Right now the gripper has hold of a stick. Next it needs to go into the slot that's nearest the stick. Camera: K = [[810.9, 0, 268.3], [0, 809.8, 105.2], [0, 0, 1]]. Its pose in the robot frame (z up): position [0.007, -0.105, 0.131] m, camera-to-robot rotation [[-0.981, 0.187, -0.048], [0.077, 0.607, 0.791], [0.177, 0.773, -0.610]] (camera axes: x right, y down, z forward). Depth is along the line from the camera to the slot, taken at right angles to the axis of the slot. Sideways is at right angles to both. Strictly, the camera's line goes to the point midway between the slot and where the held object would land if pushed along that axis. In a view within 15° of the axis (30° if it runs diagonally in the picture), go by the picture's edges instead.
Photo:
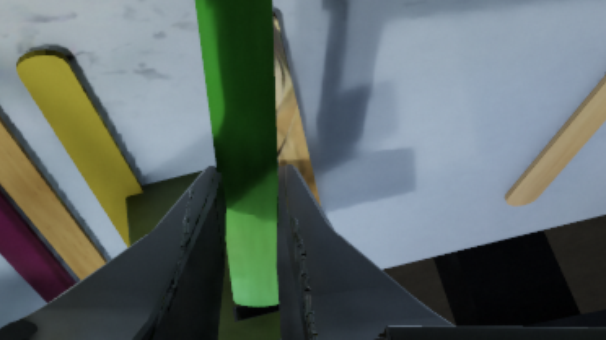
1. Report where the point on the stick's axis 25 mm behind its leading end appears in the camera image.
(255, 265)
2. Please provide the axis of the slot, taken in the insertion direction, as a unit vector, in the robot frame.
[-0.09, 1.00, 0.00]
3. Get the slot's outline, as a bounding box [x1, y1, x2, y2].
[235, 294, 290, 320]
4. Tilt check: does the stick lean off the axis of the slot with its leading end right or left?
Left
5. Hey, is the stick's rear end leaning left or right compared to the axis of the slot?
Right
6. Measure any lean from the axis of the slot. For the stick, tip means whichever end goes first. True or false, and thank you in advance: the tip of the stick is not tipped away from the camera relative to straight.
False
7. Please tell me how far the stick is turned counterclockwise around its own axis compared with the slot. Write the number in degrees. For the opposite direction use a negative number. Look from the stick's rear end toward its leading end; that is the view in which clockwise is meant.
-11
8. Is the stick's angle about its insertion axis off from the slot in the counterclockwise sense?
No.
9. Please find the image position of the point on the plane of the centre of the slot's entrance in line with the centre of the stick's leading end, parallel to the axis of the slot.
(261, 309)
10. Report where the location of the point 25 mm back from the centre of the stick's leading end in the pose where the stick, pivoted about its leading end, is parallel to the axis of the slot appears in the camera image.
(239, 259)
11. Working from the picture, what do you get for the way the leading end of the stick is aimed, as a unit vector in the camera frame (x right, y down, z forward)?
[0.01, 0.54, 0.84]
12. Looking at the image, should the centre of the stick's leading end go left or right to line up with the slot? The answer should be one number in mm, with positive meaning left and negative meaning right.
-0.6
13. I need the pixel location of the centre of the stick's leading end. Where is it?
(258, 303)
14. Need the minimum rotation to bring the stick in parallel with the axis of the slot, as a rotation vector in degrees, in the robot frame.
[6, 0, 8]
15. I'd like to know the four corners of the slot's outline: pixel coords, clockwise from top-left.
(235, 307), (287, 294), (290, 307), (237, 320)
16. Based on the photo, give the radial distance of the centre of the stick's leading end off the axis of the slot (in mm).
0.6 mm
